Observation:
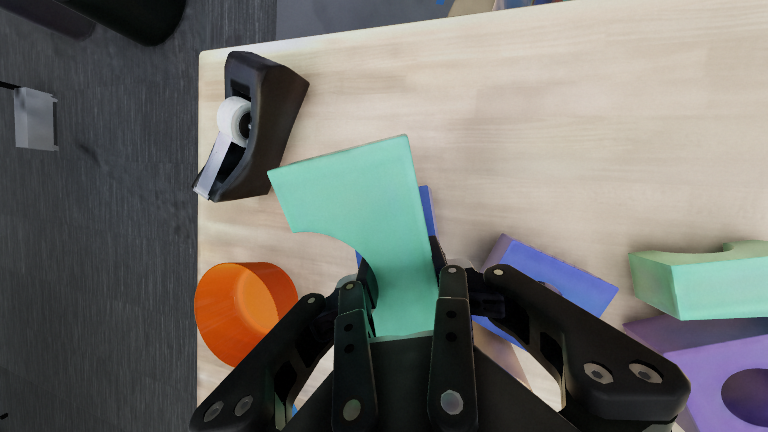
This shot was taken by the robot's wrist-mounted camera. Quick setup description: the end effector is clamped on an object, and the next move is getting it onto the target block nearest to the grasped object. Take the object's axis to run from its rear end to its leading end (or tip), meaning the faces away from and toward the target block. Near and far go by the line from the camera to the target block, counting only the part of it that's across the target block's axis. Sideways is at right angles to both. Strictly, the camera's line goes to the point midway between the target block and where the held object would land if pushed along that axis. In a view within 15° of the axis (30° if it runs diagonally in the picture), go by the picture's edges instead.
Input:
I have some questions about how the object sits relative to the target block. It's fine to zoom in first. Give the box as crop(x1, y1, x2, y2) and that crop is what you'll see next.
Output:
crop(230, 62, 600, 432)
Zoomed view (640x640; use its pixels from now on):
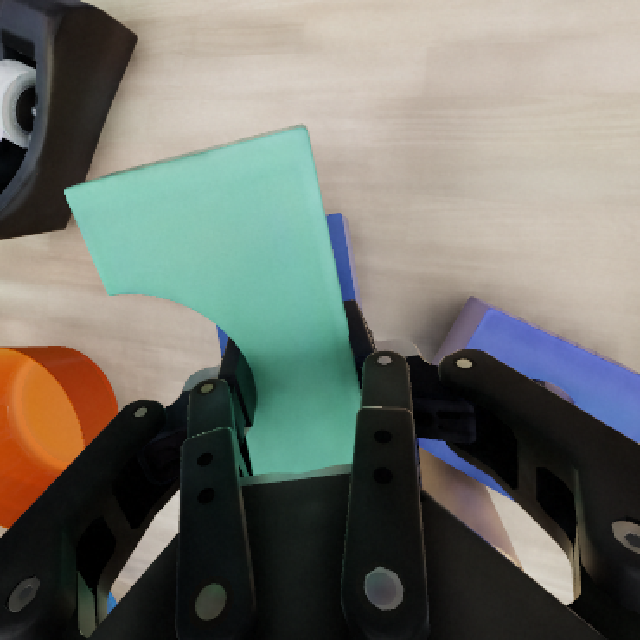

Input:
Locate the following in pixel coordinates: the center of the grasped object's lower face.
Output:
(257, 323)

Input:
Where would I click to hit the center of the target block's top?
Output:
(279, 297)

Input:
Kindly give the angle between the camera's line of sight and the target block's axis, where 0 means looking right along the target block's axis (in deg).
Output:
16.5 degrees

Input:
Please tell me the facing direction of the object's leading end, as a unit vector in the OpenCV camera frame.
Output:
[0.07, -0.36, 0.93]

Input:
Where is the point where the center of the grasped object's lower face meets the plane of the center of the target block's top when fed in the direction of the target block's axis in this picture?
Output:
(277, 310)

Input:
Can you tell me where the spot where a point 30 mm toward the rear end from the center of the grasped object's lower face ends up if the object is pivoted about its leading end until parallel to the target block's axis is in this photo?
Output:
(232, 340)

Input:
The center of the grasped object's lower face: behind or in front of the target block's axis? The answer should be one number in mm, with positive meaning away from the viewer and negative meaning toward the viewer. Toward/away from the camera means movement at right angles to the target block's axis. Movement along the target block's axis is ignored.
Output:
4.7

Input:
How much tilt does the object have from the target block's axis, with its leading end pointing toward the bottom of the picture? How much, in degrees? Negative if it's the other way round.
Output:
-21.2

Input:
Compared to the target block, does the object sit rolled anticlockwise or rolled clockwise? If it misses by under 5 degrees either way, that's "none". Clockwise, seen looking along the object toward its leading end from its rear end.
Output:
none

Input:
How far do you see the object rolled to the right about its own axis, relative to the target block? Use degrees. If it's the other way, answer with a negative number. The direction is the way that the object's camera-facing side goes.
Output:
-1.4
